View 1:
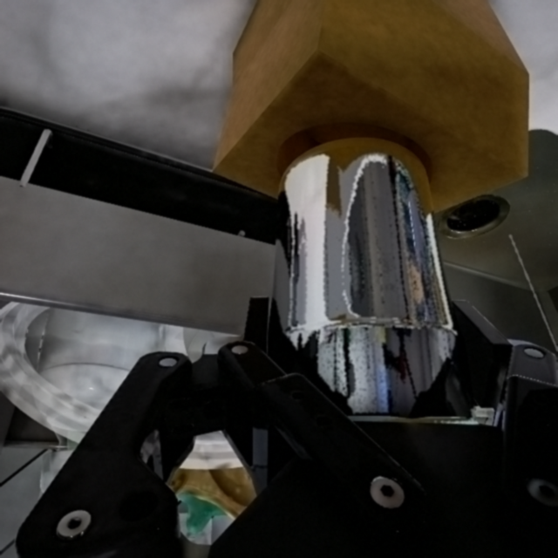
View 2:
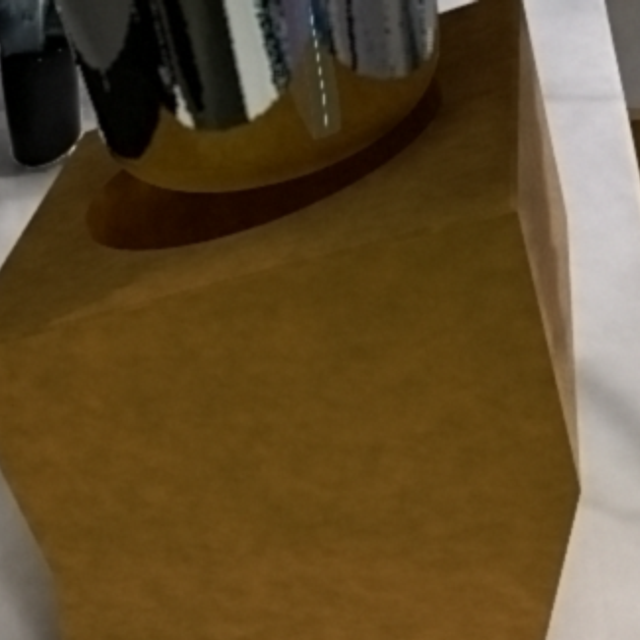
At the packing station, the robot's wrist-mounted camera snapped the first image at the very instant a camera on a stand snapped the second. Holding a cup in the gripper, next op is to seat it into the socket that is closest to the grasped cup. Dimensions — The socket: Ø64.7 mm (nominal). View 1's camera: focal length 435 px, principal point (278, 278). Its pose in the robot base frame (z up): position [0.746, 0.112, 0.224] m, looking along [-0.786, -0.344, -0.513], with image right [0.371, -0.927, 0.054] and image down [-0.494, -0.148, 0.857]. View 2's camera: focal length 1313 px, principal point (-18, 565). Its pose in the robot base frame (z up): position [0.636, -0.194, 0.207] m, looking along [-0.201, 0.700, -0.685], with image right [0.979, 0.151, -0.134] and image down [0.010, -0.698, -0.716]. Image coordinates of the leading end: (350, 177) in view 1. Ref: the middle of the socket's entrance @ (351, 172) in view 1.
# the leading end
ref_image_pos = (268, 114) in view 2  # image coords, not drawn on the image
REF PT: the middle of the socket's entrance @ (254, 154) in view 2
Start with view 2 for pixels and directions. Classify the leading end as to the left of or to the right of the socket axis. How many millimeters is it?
Right, 4.5 mm
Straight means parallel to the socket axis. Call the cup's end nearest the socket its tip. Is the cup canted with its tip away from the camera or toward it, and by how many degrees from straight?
Tip away from the camera, 9°
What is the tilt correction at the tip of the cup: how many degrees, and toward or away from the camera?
9° toward the camera
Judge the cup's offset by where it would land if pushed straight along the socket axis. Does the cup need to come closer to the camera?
Yes.
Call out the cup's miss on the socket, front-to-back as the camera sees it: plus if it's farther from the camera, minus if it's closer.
+1.8 mm
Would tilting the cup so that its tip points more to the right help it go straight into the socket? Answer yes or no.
yes
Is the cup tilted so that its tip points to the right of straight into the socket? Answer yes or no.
no
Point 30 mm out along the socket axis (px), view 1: (342, 238)
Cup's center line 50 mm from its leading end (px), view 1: (357, 295)
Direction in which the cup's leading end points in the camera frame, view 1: [0.01, -0.94, 0.35]
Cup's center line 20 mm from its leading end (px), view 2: (246, 3)
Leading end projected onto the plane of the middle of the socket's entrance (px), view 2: (277, 142)
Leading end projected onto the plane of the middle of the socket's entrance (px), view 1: (352, 166)
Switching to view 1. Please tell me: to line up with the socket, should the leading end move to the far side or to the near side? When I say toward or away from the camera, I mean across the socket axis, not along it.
Far side
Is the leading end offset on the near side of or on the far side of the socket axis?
Near side
